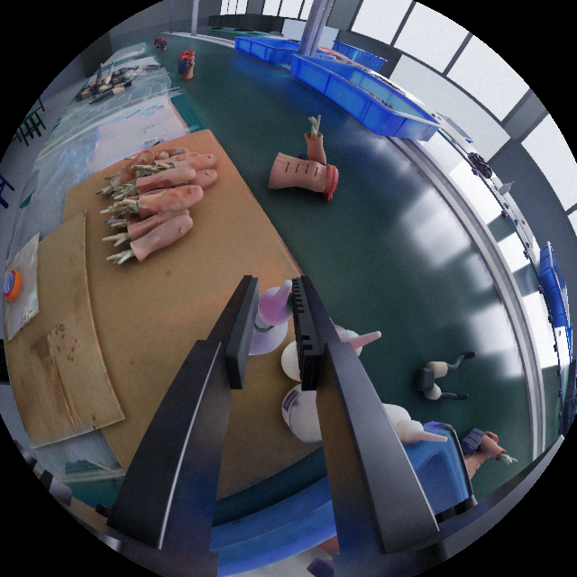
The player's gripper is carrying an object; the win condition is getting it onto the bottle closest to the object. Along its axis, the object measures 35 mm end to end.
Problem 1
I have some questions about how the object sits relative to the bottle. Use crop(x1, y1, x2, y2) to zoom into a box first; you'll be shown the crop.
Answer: crop(230, 260, 330, 360)
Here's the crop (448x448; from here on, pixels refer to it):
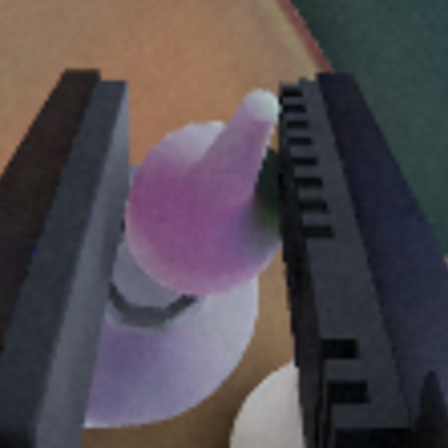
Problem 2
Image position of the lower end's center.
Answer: x=200, y=222
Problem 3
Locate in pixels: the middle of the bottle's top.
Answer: x=151, y=264
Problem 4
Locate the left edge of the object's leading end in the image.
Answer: x=122, y=219
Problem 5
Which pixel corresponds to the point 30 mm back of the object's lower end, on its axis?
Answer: x=245, y=126
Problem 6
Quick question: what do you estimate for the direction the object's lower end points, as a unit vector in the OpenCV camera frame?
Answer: [-0.18, 0.34, 0.92]
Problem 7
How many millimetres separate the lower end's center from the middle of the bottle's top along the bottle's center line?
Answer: Unclear from nearly end-on: about 0 to 10 mm. A side view would help.
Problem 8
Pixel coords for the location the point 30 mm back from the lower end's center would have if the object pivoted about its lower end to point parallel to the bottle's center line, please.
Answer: x=252, y=131
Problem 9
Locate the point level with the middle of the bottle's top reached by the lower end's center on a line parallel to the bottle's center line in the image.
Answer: x=198, y=226
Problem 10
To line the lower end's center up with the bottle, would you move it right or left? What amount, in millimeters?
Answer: Left, 5.0 mm
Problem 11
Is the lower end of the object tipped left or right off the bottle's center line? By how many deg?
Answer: Right, 1°
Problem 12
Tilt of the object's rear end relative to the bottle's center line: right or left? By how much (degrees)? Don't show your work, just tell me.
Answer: Left, 1°
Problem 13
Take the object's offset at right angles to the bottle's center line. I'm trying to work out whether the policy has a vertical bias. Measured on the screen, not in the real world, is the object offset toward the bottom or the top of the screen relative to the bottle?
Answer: Top
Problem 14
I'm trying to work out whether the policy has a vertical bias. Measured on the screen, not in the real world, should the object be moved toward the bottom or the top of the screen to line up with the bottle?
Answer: Bottom
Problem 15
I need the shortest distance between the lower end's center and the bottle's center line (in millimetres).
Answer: 6.8 mm
